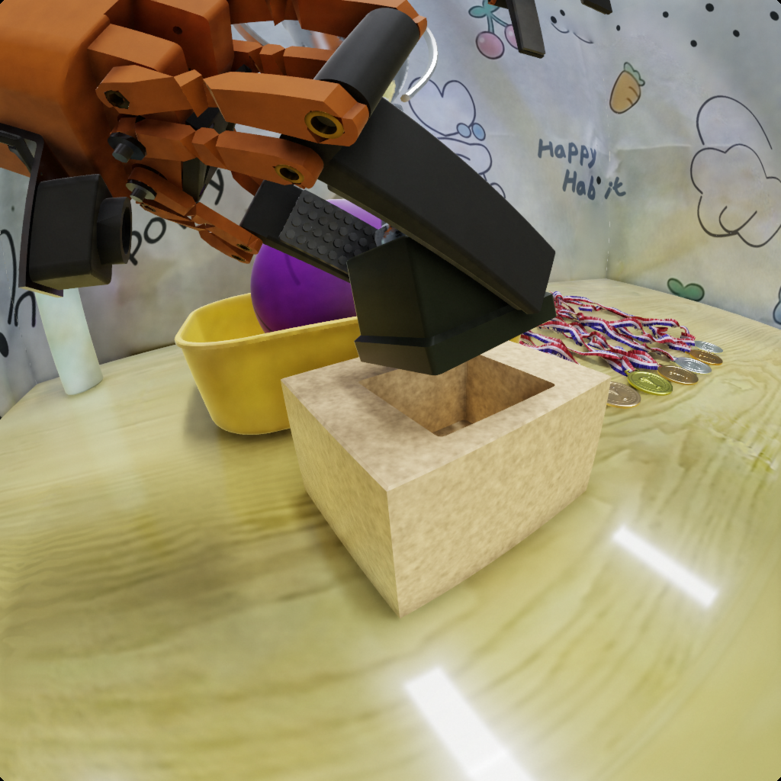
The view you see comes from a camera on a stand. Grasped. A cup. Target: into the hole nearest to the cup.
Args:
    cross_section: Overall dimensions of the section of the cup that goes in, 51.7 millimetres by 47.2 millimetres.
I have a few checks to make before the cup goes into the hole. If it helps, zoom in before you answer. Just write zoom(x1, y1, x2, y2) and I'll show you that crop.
zoom(270, 140, 640, 510)
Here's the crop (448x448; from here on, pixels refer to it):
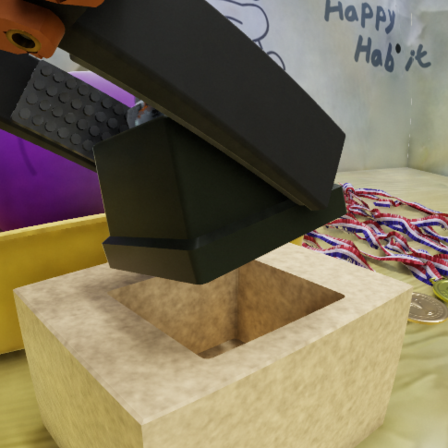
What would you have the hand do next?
Swing the cup's back end 14 degrees right and 4 degrees towards the camera, pivoting on its bottom. Then push it straight in.
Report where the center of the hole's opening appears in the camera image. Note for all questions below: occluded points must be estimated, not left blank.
[225, 293]
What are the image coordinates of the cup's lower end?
[225, 239]
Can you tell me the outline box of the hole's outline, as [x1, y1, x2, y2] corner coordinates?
[104, 253, 347, 360]
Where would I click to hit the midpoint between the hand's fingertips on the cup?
[253, 180]
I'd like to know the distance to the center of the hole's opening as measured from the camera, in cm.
13.1 cm
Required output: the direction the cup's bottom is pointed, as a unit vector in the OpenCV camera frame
[0.29, 0.91, 0.31]
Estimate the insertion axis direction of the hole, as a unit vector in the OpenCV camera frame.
[0.07, 0.90, 0.42]
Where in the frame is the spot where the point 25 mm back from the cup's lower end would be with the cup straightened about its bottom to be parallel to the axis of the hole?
[223, 147]
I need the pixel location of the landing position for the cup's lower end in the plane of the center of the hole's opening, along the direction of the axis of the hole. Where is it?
[225, 294]
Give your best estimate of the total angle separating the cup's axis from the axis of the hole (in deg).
14 degrees
